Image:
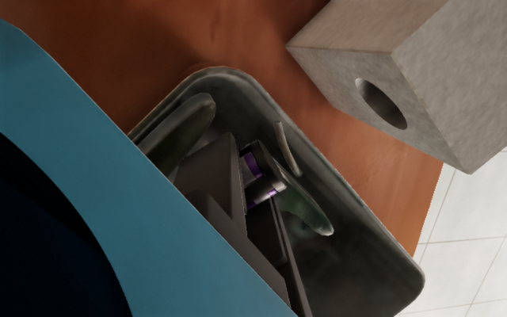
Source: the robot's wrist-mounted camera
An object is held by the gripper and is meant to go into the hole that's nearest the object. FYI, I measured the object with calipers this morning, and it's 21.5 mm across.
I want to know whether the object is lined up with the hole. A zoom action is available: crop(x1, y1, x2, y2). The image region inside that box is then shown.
crop(200, 0, 450, 250)
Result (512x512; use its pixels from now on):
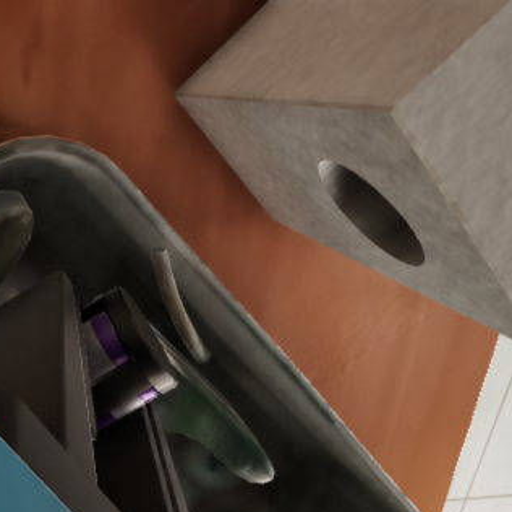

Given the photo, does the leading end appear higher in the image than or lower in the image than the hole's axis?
higher

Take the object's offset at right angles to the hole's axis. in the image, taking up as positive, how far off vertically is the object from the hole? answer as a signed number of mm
+10.3 mm

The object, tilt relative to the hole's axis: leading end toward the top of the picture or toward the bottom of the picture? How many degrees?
down, 11°

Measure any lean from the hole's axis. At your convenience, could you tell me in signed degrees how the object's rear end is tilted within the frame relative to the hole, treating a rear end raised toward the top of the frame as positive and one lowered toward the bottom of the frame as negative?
+11°
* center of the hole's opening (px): (369, 214)
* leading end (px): (149, 334)
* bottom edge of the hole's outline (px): (419, 266)
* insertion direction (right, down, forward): [0.73, -0.67, -0.13]
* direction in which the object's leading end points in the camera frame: [0.85, -0.51, -0.15]
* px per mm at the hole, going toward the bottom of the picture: 5.9
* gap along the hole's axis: 0.0424 m
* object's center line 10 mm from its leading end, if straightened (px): (110, 369)
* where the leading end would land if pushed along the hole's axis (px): (324, 174)
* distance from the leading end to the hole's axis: 0.0106 m
